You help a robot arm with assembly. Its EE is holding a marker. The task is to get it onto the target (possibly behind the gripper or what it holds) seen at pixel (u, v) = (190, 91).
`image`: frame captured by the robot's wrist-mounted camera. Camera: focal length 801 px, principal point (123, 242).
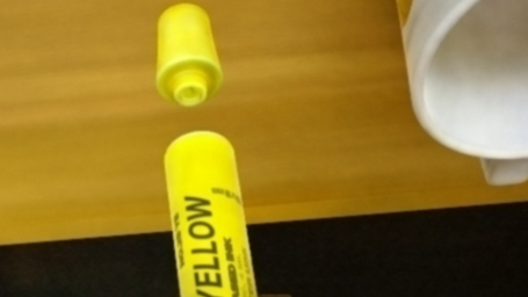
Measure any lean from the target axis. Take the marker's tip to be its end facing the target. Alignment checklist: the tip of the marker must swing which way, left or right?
right
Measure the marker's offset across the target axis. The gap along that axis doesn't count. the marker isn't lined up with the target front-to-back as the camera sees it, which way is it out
back, away from the camera
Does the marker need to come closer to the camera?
Yes.
